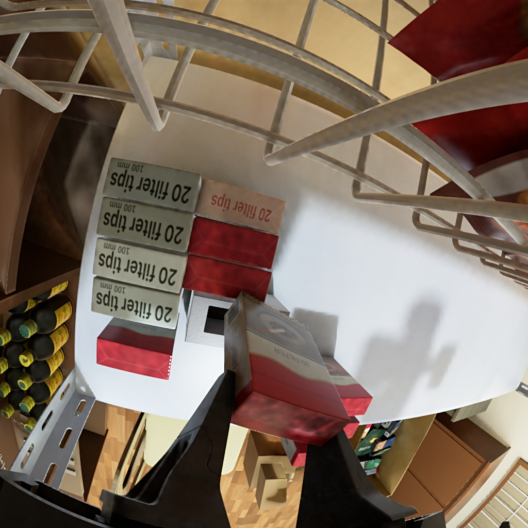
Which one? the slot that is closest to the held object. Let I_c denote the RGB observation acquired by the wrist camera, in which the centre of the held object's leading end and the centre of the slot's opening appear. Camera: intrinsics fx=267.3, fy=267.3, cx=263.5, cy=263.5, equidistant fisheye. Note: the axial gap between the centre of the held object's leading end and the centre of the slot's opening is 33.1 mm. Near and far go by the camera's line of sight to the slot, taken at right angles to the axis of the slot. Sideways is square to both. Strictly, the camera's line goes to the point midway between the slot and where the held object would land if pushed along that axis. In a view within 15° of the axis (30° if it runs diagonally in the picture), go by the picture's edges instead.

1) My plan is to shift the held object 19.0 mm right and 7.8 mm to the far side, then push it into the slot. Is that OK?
Not yet. That move goes the wrong way. Swing the held object's rear end 10 deg right and 7 deg to the near side, pivoting on its leading end. Turn it 18 deg counterclockwise, as seen from its rear end. Move the held object 19.0 mm left and 7.8 mm to the far side. Then slide it straight in.
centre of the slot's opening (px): (240, 324)
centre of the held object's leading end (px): (266, 321)
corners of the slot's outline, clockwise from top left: (208, 305), (276, 316), (269, 342), (203, 332)
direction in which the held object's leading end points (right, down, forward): [-0.12, -0.34, 0.93]
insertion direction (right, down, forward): [-0.23, -0.16, 0.96]
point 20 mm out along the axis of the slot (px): (244, 334)
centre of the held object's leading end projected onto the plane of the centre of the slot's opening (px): (256, 306)
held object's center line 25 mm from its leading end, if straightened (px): (277, 336)
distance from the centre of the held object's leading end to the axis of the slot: 20.5 mm
